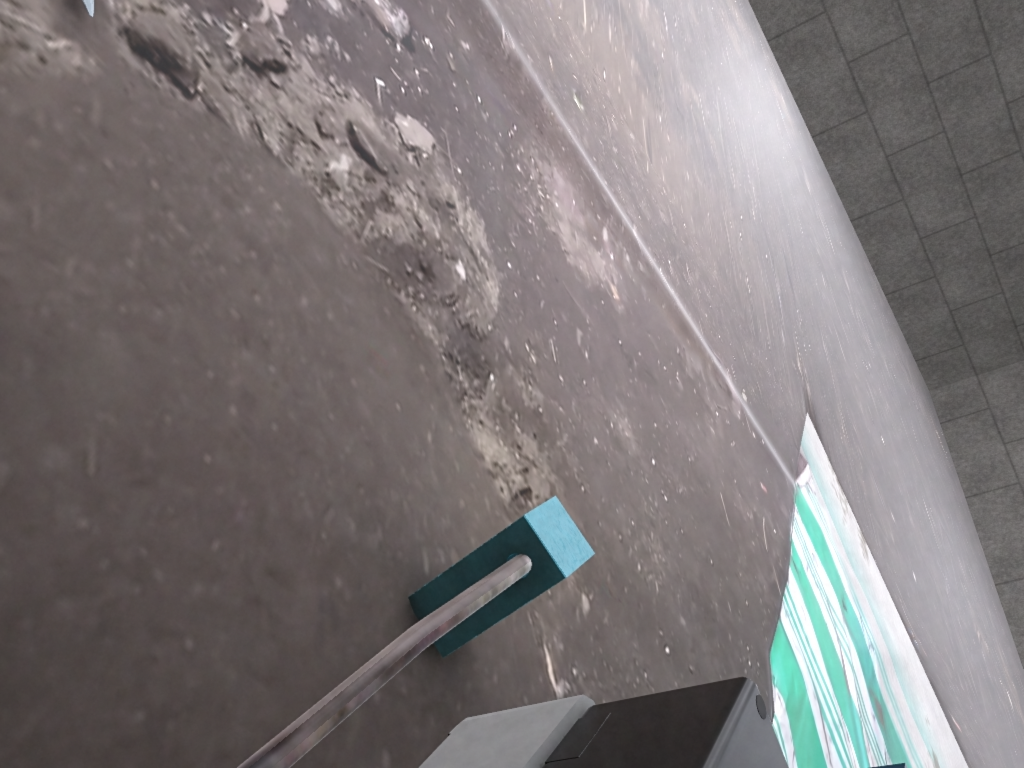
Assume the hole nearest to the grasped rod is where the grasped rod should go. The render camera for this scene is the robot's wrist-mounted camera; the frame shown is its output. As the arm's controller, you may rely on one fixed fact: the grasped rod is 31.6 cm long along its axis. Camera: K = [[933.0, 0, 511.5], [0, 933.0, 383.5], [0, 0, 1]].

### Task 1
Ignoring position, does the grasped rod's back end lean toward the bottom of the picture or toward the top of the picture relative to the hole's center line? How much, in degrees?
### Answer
1° down
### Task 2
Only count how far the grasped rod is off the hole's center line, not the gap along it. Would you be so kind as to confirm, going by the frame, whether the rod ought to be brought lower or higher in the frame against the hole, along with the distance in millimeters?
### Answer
Lower, 4.4 mm
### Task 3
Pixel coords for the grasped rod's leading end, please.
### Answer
(524, 562)
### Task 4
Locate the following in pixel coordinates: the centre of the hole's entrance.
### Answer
(517, 565)
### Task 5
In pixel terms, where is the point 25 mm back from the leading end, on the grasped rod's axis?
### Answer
(496, 583)
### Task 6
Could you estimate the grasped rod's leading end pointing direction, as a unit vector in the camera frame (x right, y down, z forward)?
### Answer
[0.41, -0.13, 0.90]
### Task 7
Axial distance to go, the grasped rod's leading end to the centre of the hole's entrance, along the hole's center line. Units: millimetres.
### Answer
7.0 mm
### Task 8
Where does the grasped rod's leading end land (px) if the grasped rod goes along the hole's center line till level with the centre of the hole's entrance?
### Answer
(532, 556)
